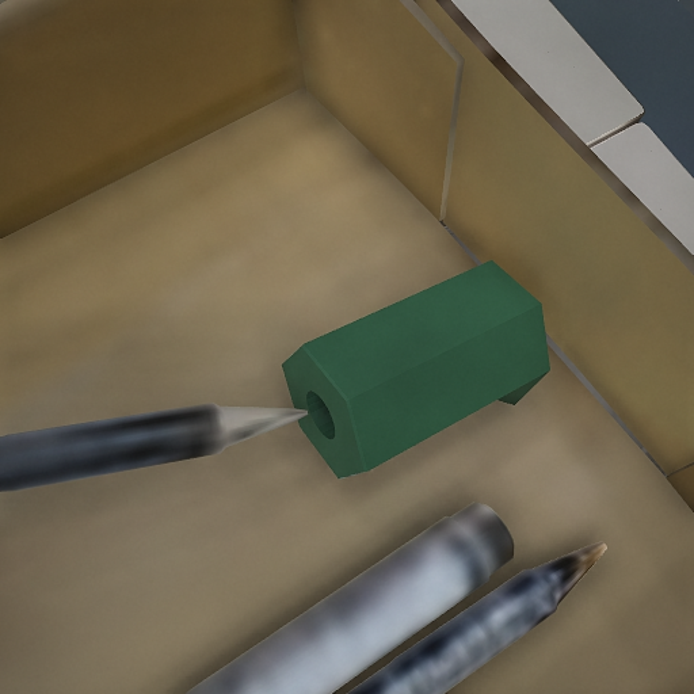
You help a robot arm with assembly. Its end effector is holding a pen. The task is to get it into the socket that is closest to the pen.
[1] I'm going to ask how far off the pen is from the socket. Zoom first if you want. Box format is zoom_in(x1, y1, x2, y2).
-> zoom_in(140, 310, 360, 530)
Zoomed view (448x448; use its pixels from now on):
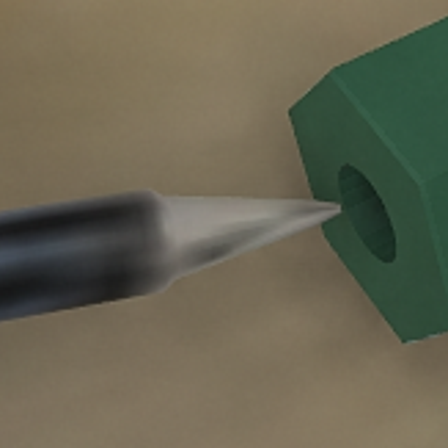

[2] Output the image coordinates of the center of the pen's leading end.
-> [339, 208]

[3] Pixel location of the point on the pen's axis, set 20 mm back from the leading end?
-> [159, 239]

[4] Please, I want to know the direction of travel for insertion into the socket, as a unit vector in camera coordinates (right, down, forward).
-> [0.83, -0.38, 0.41]

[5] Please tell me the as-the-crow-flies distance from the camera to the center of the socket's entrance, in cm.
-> 15.8 cm

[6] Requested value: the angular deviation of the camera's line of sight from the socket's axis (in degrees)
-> 70

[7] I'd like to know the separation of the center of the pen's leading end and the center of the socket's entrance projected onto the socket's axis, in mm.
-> 1

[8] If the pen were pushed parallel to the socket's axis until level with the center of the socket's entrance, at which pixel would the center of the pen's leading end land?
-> [346, 204]

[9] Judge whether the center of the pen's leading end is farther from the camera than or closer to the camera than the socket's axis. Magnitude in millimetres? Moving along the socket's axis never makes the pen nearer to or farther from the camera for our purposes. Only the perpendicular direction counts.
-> 5 mm farther

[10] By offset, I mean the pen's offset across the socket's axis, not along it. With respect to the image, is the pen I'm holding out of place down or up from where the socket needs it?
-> up

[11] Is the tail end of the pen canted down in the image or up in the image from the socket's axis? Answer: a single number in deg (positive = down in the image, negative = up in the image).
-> -16

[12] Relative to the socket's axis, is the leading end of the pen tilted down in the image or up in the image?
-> Down
